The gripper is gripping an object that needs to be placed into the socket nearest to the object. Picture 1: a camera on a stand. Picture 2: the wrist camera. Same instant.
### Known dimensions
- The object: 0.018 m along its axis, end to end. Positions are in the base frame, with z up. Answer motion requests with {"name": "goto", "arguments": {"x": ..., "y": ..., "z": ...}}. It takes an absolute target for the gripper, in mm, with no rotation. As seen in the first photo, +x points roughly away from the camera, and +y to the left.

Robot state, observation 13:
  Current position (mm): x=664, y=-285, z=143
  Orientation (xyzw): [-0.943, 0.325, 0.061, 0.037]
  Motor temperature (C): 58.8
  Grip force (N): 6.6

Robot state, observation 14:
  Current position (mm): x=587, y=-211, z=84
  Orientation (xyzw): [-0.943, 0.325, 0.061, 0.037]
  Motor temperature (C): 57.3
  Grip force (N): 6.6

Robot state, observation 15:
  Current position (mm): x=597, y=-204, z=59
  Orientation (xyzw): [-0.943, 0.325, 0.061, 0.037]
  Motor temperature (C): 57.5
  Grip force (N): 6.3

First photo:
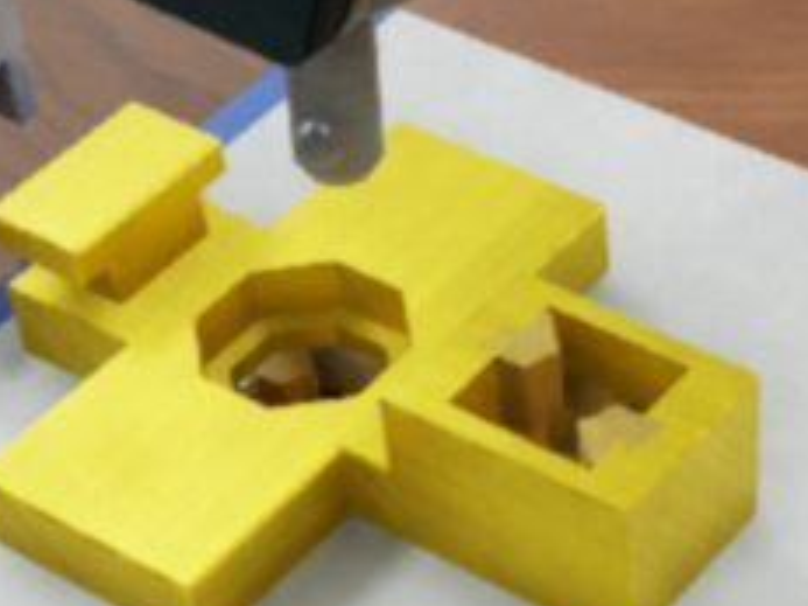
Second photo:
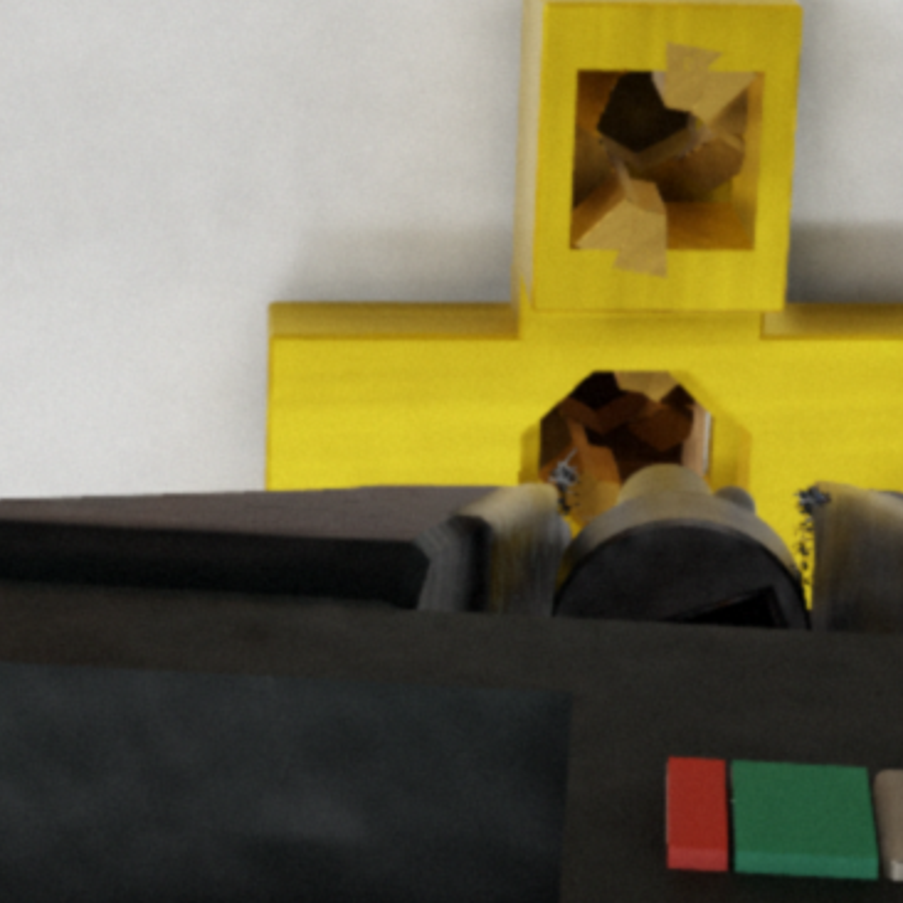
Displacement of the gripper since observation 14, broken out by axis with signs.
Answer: x=10, y=7, z=-25
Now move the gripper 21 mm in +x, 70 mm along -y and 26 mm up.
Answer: {"name": "goto", "arguments": {"x": 618, "y": -274, "z": 85}}
